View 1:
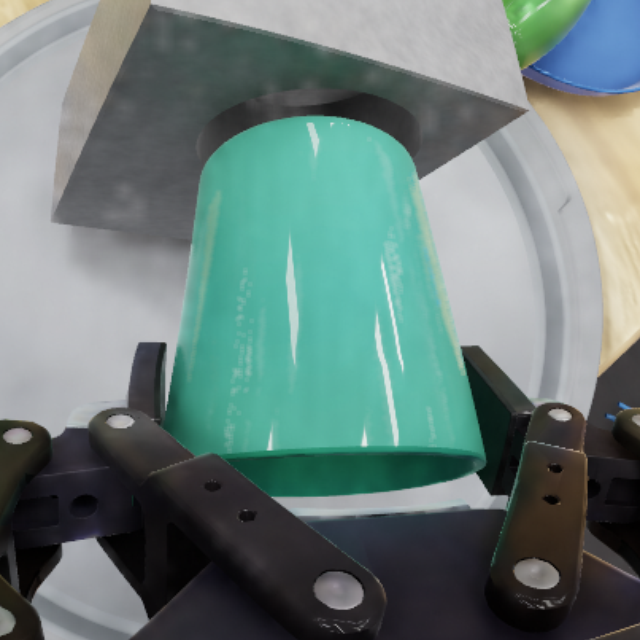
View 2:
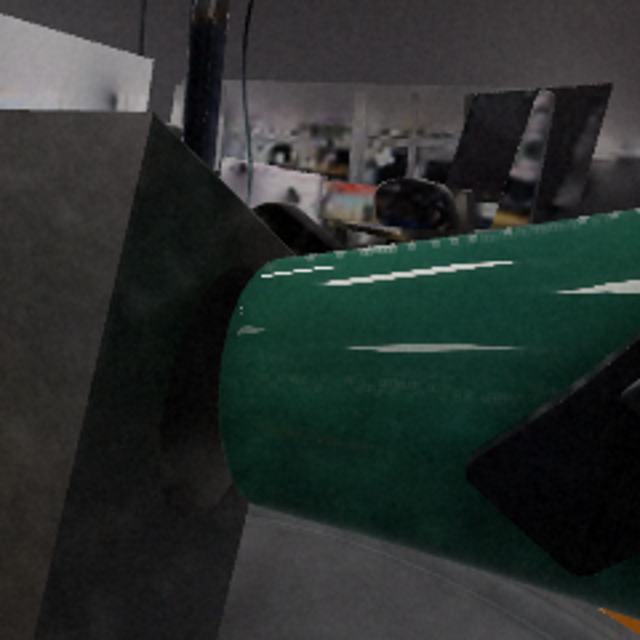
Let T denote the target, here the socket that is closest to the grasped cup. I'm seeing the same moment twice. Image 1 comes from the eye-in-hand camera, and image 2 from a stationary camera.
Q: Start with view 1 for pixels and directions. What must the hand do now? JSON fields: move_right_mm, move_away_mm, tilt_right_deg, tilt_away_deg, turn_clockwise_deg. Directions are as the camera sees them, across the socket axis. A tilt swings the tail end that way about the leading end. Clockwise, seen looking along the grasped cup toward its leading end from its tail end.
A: {"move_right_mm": 0.6, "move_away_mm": 7.4, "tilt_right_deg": 0, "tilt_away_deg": 8, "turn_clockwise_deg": 0}
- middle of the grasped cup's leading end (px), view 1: (309, 172)
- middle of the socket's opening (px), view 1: (309, 148)
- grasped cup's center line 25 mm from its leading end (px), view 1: (313, 255)
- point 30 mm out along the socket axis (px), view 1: (315, 247)
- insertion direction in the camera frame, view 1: [0.00, -0.95, 0.30]
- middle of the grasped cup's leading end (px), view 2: (263, 380)
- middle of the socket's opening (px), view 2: (222, 396)
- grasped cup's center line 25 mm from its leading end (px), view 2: (370, 390)
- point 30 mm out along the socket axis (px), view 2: (340, 423)
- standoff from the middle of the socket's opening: 11.0 mm
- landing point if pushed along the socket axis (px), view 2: (222, 371)
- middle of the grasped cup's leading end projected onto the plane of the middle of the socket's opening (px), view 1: (307, 136)
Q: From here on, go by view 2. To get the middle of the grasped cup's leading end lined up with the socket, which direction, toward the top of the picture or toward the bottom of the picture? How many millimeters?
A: 6.2 mm down
